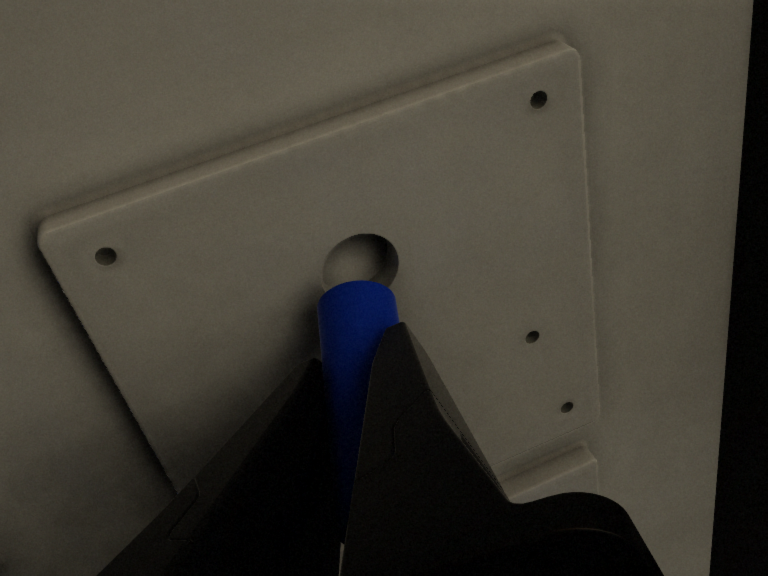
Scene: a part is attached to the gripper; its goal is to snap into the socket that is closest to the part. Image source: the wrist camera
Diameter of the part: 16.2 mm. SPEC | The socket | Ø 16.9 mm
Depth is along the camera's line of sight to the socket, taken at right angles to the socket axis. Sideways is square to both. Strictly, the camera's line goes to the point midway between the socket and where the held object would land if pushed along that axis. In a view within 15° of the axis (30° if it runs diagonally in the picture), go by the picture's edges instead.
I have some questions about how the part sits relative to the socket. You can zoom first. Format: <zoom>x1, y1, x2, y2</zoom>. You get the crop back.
<zoom>210, 200, 460, 450</zoom>
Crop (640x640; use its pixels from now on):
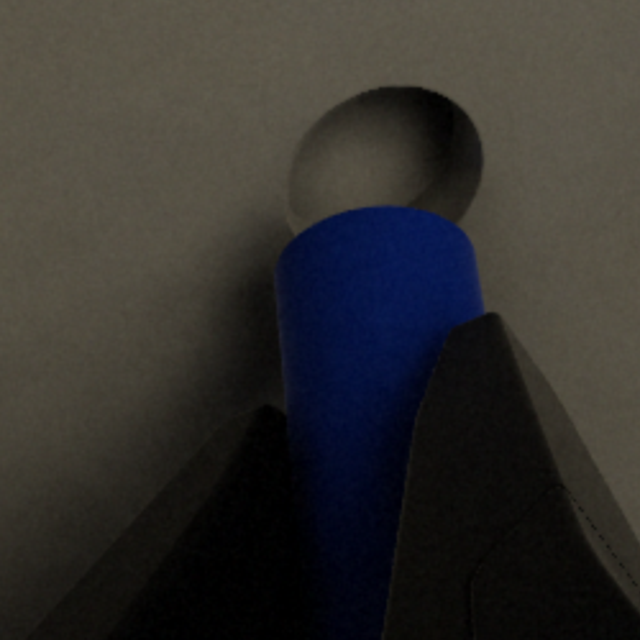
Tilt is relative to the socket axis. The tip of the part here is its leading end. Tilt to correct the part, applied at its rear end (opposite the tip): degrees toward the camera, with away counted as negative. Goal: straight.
12°
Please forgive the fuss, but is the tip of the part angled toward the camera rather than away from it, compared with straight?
Yes
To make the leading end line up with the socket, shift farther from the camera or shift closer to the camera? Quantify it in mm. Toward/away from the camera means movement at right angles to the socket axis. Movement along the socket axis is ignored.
1.0 mm closer
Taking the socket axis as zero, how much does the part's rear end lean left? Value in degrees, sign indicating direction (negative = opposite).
18
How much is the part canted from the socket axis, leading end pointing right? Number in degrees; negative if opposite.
18
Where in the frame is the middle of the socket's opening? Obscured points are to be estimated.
(384, 180)
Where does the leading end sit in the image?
(374, 265)
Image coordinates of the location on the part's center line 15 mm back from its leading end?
(394, 422)
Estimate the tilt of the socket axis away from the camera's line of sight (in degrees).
36
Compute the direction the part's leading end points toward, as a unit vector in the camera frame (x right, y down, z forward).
[-0.12, -0.78, 0.62]
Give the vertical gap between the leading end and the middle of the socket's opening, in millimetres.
7.9
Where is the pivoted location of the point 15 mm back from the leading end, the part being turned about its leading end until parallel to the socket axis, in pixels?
(437, 372)
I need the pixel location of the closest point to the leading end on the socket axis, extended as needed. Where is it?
(415, 229)
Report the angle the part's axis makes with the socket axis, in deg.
22
